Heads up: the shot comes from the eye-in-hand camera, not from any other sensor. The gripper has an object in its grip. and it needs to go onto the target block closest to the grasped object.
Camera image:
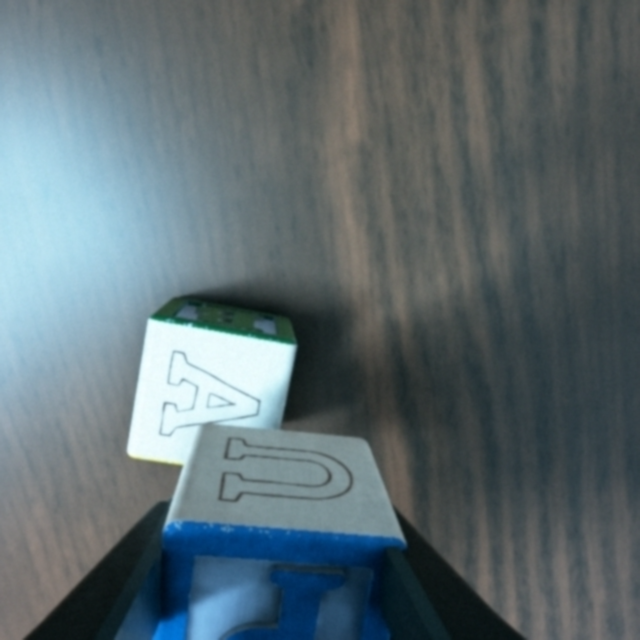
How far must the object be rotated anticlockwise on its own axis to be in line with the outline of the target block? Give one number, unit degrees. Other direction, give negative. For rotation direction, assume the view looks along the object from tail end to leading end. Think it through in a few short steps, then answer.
Across its leading end, its midline runs from (188, 498) to (356, 512)
Matched to the target block, that would run from (188, 494) to (355, 517)
So it's rolled about 4° anticlockwise
So: -4
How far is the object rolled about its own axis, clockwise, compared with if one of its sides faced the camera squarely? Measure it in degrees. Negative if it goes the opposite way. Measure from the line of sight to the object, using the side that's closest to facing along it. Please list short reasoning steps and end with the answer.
Across its leading end, its midline runs from (188, 498) to (356, 512)
Square to the camera, that would run from (188, 508) to (357, 503)
So it's rolled about 8° clockwise
So: 8
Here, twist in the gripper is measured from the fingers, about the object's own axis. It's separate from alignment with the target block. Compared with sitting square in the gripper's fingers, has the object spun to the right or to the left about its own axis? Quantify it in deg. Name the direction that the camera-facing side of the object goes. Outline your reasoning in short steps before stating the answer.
Across its leading end, its midline runs from (188, 498) to (356, 512)
Square in the fingers, that would run from (187, 507) to (357, 504)
So it's rolled about 6° to the right
So: right, 6°
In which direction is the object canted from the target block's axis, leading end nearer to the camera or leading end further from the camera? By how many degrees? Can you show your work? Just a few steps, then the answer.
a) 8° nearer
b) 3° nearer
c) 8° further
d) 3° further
Leading end at (273, 506)
30 mm back along its center line: (274, 636)
If it were straight, that would be at (278, 624)
The difference has a component of 11.7 px further from the camera
At about 7.01 px/mm, that's 11.7 / 7.01 = 1.7 mm
Its tail end leans asin(1.7 / 30) = 3° that way, so its leading end points nearer to the camera
So: b
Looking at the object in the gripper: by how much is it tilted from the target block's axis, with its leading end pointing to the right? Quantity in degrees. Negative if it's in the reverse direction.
1
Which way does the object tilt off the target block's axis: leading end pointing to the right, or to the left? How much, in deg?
right, 1°
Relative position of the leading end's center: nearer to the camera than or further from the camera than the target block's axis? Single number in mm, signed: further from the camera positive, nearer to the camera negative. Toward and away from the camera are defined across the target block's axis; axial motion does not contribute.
12.9
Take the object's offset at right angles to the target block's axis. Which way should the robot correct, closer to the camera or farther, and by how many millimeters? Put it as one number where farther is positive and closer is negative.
-12.9 mm
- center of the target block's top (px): (211, 400)
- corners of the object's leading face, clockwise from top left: (196, 419), (369, 436), (343, 584), (180, 573)
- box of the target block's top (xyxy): [125, 314, 297, 479]
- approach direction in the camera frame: [-0.10, -0.17, 0.98]
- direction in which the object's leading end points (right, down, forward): [-0.08, -0.23, 0.97]
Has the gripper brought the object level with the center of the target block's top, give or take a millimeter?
no
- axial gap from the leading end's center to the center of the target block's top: 17.8 mm
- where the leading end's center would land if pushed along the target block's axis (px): (272, 463)
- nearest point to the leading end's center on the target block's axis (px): (202, 433)
